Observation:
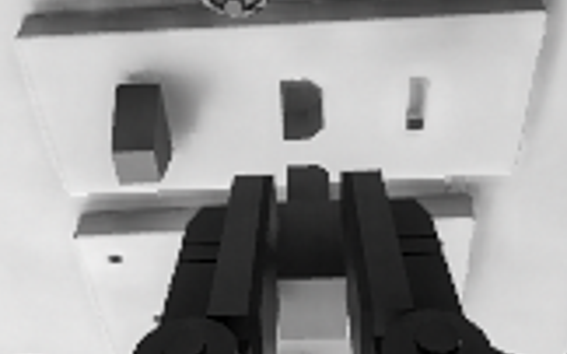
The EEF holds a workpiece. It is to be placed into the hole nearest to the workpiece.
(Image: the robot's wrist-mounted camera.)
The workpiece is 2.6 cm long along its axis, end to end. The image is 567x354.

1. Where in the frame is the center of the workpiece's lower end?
(308, 191)
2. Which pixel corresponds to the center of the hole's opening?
(303, 110)
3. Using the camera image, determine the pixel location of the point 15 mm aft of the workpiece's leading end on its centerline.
(310, 256)
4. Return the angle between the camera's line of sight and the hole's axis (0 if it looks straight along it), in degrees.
40.0°
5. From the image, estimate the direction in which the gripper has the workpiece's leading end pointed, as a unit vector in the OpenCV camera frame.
[0.00, -0.70, 0.72]
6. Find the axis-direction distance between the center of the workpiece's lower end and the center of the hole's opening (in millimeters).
29.9 mm
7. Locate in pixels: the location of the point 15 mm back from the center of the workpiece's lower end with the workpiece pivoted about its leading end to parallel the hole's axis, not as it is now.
(312, 251)
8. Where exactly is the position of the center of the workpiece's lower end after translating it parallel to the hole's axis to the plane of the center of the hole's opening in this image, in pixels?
(302, 98)
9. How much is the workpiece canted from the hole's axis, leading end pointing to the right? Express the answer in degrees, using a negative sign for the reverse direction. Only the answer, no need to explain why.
1.5
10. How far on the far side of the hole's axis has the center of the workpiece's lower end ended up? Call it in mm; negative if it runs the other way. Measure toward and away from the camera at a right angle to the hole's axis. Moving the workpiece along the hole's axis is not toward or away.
-3.8
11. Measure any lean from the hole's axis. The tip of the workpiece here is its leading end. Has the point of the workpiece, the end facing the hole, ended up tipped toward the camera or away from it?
Toward the camera
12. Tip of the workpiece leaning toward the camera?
Yes
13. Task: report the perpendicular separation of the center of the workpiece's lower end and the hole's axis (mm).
3.8 mm
